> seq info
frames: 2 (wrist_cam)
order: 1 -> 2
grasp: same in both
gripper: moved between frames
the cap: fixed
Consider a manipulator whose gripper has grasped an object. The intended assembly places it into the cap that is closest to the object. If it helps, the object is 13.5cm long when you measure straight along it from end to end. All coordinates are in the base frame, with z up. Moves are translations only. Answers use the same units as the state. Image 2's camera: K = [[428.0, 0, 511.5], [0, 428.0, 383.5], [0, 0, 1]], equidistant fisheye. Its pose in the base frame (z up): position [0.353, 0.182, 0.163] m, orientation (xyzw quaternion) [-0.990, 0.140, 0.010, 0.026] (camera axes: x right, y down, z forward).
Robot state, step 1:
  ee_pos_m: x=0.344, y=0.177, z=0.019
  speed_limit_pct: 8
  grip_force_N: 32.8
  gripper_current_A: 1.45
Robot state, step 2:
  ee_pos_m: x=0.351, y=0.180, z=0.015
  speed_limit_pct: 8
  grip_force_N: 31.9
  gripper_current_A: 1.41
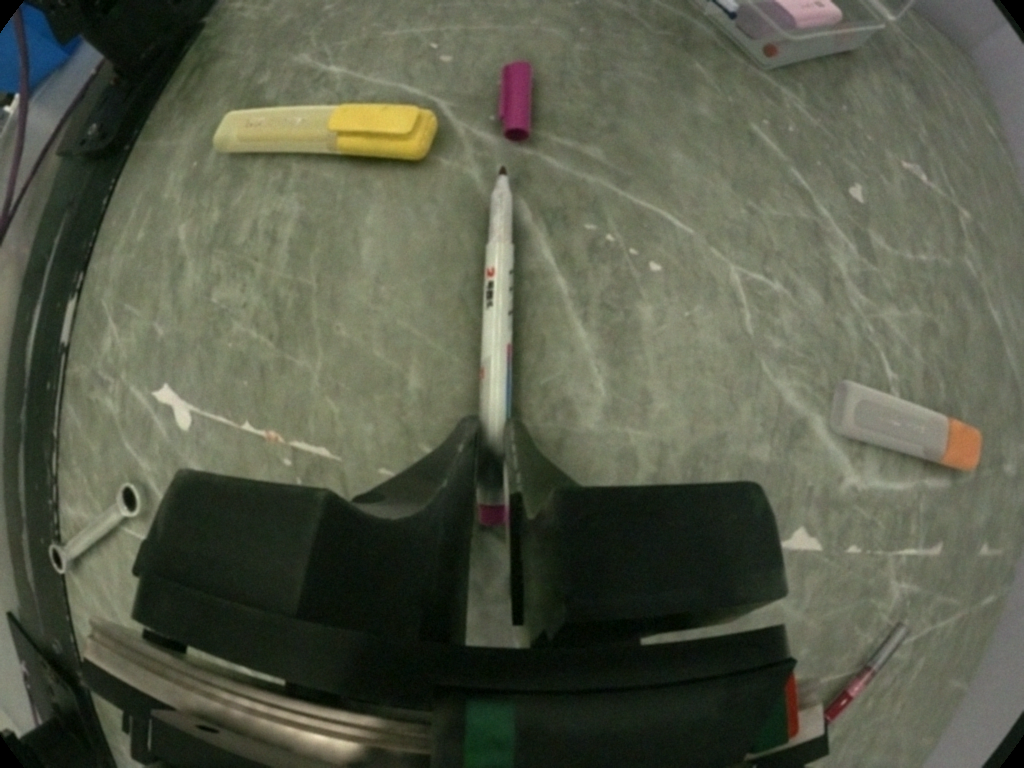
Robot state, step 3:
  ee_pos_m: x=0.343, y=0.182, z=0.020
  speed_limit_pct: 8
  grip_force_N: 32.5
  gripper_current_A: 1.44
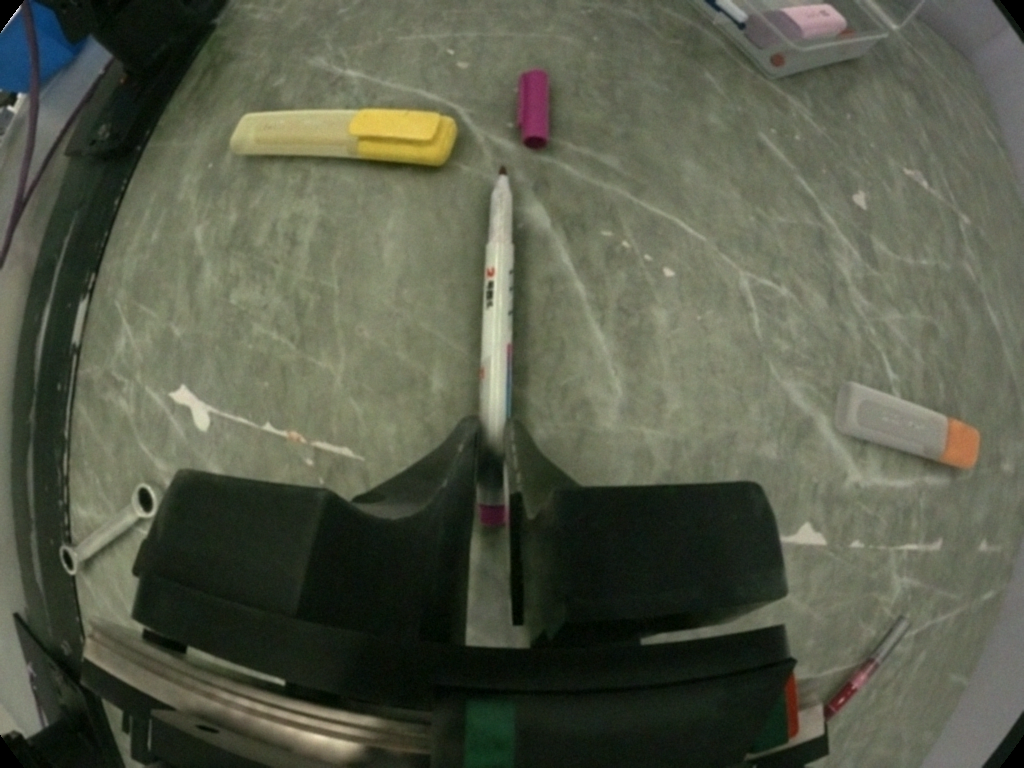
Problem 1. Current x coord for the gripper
0.343 m
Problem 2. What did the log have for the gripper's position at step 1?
x=0.344, y=0.177, z=0.019
